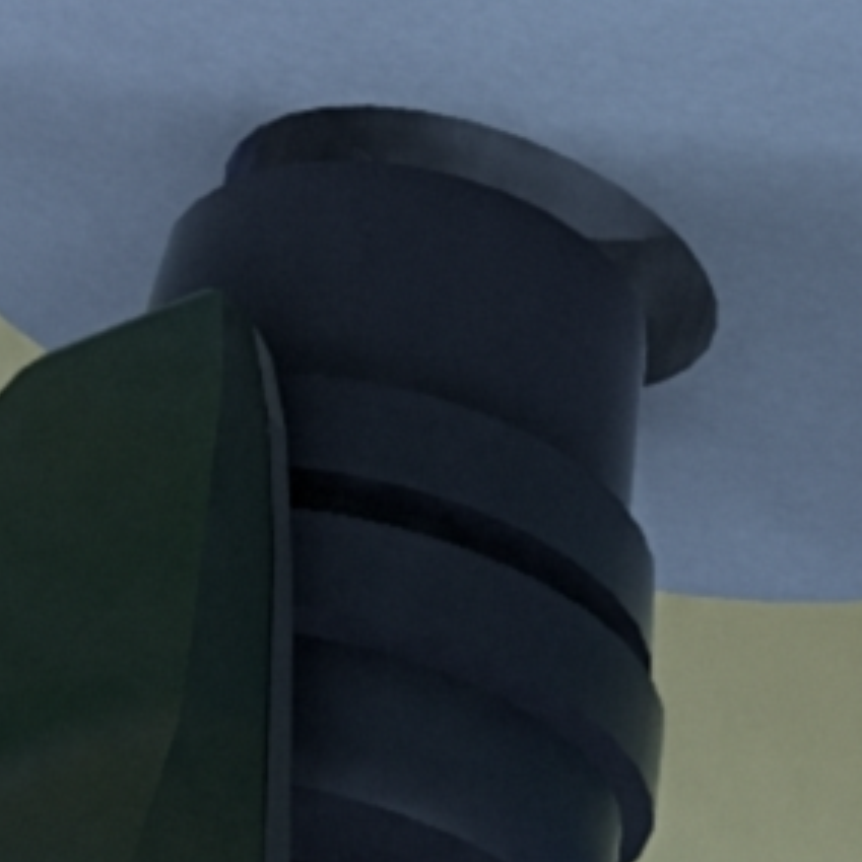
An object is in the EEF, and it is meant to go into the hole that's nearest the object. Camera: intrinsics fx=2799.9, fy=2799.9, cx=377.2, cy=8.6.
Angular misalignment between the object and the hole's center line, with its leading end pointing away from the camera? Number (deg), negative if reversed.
7
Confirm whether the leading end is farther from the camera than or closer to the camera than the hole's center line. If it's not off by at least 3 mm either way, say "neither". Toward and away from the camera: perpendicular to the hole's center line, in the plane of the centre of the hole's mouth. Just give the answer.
neither
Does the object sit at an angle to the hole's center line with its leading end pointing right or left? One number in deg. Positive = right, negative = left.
-7
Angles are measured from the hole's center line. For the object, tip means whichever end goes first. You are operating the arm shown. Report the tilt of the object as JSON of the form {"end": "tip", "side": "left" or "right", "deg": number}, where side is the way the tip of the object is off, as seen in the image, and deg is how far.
{"end": "tip", "side": "left", "deg": 7}
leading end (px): (400, 311)
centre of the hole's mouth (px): (466, 257)
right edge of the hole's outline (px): (711, 345)
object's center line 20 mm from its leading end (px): (338, 621)
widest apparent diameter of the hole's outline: 517 px
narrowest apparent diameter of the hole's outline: 244 px
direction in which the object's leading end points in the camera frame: [0.17, -0.76, 0.63]
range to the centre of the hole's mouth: 16.5 cm
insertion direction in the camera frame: [0.31, -0.79, 0.54]
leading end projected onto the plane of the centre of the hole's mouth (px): (425, 242)
